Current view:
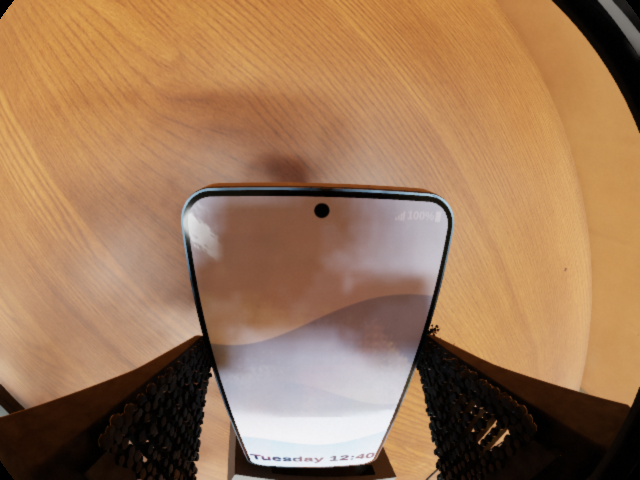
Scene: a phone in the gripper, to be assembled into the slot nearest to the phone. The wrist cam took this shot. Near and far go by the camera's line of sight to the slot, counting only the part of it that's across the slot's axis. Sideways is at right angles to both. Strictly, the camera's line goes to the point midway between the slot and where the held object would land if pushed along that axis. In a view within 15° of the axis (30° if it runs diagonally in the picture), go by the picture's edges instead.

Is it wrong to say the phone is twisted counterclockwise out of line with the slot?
Yes

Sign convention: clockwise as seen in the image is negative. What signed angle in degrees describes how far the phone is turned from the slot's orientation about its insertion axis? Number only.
-7

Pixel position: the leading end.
(311, 462)

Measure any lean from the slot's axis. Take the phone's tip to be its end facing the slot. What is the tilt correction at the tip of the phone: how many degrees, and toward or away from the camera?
21° toward the camera

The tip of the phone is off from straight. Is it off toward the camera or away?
away

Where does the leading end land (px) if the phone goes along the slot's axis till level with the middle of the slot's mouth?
(302, 472)

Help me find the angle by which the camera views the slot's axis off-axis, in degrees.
39°

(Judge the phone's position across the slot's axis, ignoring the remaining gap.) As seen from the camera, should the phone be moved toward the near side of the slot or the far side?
far

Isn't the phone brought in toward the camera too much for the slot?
Yes

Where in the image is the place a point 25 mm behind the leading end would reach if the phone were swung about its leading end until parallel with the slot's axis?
(329, 443)

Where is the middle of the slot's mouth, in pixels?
(327, 471)

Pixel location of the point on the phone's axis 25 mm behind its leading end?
(312, 446)

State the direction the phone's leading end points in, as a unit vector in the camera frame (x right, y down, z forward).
[-0.04, 0.94, 0.35]

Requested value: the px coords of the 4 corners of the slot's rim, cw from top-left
(270, 461), (371, 464), (375, 474), (271, 473)

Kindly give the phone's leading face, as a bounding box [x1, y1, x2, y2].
[256, 454, 367, 465]

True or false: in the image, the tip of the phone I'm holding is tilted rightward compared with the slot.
True

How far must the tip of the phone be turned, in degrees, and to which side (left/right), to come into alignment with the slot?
12 degrees, left
